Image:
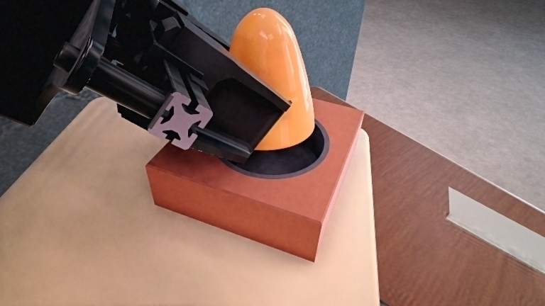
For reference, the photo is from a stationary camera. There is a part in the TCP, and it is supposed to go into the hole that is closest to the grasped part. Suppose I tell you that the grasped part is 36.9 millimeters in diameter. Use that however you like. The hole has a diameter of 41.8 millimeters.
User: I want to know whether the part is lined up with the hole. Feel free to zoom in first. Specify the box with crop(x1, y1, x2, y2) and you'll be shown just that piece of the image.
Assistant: crop(140, 0, 380, 240)
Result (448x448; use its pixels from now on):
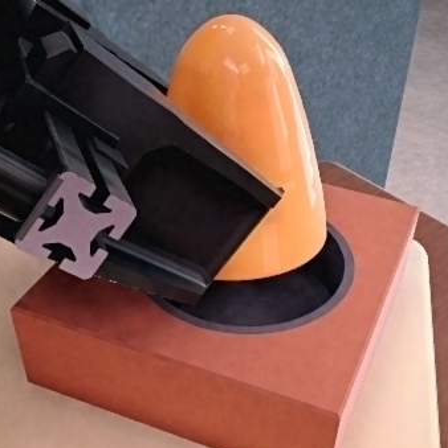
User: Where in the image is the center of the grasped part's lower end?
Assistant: (237, 239)
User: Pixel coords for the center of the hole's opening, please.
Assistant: (244, 256)
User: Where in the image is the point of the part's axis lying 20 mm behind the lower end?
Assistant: (234, 150)
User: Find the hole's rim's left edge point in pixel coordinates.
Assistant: (144, 251)
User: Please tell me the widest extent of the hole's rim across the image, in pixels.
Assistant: 200
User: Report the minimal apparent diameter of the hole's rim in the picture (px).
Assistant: 126
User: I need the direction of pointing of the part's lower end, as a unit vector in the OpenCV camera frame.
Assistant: [0.02, 0.84, 0.55]
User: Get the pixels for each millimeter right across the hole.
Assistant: 4.8
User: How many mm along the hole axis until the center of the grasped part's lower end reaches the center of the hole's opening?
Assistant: 2.2 mm
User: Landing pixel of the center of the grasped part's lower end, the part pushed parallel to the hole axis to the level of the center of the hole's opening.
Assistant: (237, 248)
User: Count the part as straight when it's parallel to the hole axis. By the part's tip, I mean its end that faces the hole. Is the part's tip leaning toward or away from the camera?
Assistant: It's leaning toward the camera.
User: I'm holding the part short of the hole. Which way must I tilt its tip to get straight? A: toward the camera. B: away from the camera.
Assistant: B
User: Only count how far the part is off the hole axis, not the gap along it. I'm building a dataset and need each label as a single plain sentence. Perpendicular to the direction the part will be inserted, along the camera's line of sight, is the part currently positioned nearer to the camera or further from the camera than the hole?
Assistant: It is positioned further from the camera.
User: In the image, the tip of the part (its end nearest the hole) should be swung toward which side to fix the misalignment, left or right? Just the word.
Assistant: left
